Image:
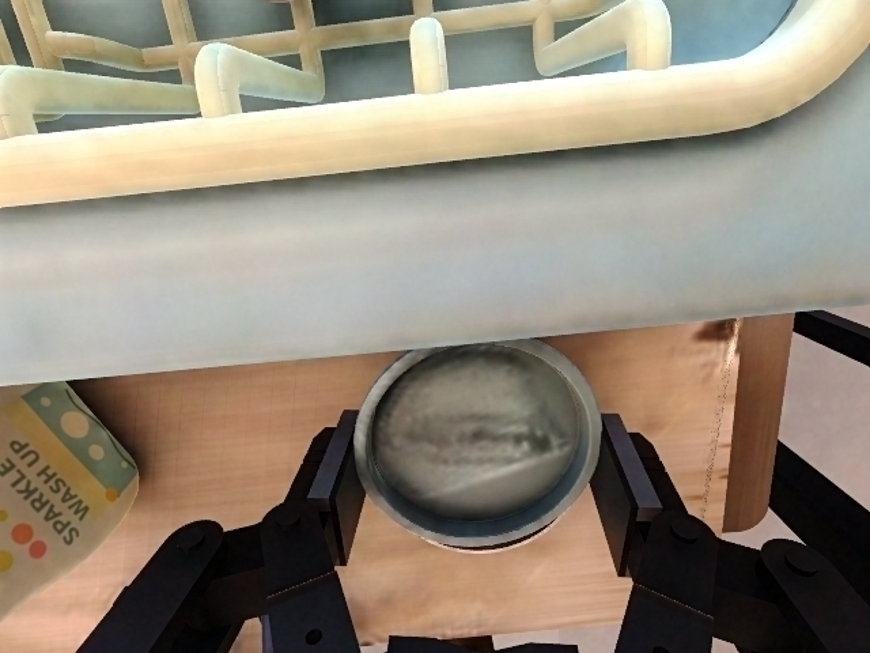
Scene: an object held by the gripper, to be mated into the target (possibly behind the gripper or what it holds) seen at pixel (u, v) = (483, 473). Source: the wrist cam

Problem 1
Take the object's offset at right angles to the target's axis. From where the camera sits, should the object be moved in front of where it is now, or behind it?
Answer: behind
